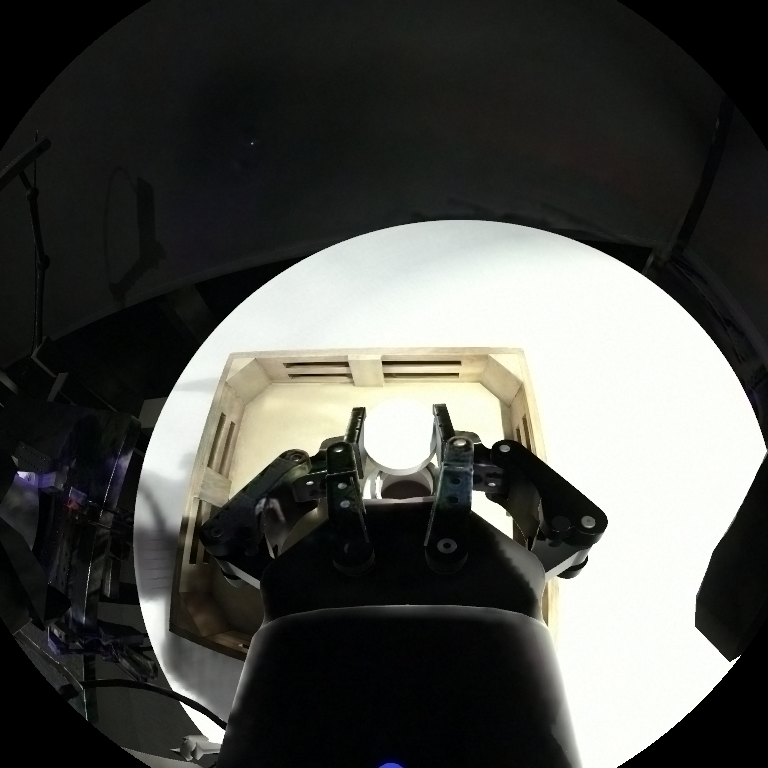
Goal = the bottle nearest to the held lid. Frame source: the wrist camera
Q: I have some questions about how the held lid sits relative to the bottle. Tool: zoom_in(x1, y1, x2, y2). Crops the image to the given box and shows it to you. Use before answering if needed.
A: zoom_in(310, 350, 530, 570)
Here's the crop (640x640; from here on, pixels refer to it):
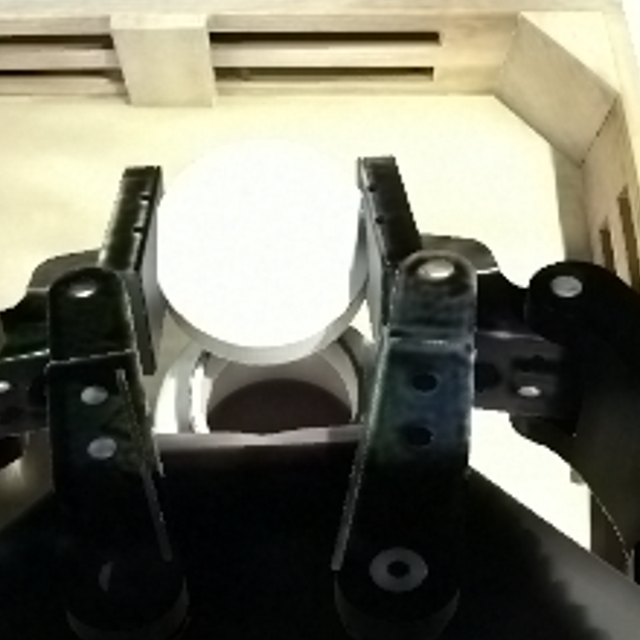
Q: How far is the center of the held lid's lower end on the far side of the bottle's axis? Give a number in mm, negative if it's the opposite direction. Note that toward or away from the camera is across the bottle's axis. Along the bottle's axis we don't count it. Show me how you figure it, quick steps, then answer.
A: Leading end at (263, 260), bottle at (278, 393)
Gap along the axis ≈ 19.1 mm
Pushed straight on, it lands at (266, 295)
Its miss has a component of 98.1 px away from the camera
Scale that way ≈ 4.72 px/mm
Offset = 98.1 / 4.72 = 20.8 mm
So: 20.8
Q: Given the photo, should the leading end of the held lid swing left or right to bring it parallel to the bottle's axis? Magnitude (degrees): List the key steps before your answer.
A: Leading end at (263, 260)
10 mm back along its center line: (261, 240)
If it were straight, that would be at (261, 239)
The difference has a component of 0.1 px left
At about 5.7 px/mm, that's 0.1 / 5.7 = 0.0 mm
Its back end leans asin(0.0 / 10) = 0° that way
So: 0°
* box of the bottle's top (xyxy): [190, 309, 366, 480]
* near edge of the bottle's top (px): (285, 480)
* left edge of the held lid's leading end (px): (156, 269)
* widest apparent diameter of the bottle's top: 178 px
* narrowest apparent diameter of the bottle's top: 167 px
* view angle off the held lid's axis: 21°
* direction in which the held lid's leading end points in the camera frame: [0.08, 0.52, 0.85]
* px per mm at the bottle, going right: 5.1
